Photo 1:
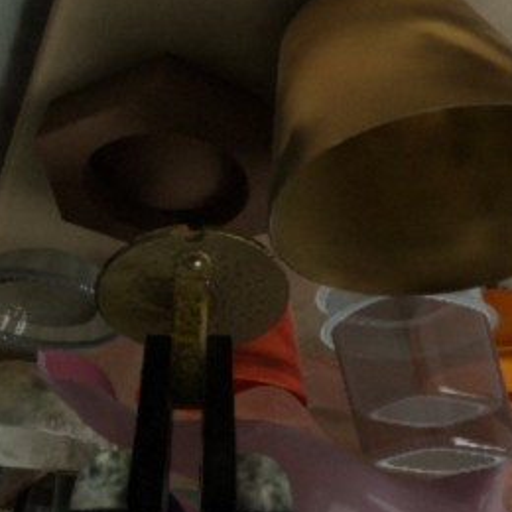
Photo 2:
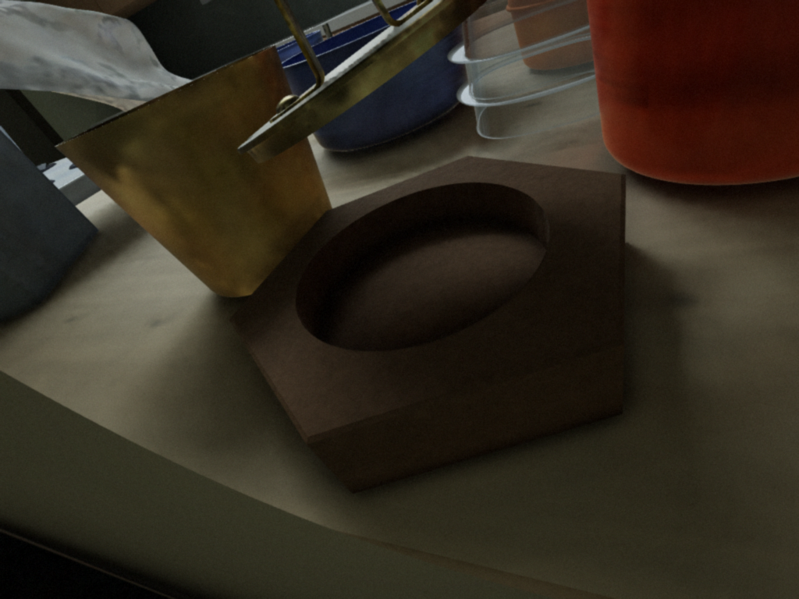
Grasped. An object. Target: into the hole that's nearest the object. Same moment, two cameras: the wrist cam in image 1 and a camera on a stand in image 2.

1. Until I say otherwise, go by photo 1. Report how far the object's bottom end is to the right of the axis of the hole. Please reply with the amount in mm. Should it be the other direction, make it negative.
11.9
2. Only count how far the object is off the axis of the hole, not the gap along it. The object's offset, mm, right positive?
11.9 mm
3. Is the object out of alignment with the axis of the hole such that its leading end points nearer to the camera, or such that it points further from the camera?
Further
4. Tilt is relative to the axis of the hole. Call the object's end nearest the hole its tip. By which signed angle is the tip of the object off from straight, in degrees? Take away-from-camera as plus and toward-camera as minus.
+12.1°
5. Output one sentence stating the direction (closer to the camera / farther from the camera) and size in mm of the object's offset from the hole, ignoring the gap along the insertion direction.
The object is 2.8 mm farther from the camera.
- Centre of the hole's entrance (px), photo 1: (165, 190)
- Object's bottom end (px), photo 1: (193, 288)
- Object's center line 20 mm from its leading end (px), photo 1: (194, 350)
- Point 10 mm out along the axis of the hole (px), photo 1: (163, 214)
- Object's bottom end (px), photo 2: (369, 76)
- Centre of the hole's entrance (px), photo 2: (414, 249)
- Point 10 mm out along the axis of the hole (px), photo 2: (400, 212)
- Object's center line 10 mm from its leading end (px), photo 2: (339, 24)
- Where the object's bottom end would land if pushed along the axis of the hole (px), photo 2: (420, 221)
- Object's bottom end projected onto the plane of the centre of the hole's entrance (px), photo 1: (198, 197)
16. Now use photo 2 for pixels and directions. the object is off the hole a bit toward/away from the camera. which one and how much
away, 11.7 mm
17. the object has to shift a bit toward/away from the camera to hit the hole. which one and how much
toward, 11.7 mm
